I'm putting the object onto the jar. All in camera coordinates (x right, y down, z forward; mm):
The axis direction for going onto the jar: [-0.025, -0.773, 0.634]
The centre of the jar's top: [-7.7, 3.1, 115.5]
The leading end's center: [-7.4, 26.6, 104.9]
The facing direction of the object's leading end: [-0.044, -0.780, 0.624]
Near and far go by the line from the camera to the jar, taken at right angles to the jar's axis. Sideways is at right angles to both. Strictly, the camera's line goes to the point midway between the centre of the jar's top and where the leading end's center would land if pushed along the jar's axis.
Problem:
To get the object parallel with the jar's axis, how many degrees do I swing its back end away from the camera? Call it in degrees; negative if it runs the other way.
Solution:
-1
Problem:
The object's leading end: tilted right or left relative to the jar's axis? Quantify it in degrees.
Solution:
Left, 1 degree
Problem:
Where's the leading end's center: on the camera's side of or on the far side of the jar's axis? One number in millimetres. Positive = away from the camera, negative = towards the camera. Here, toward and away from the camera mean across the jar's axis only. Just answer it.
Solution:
6.7
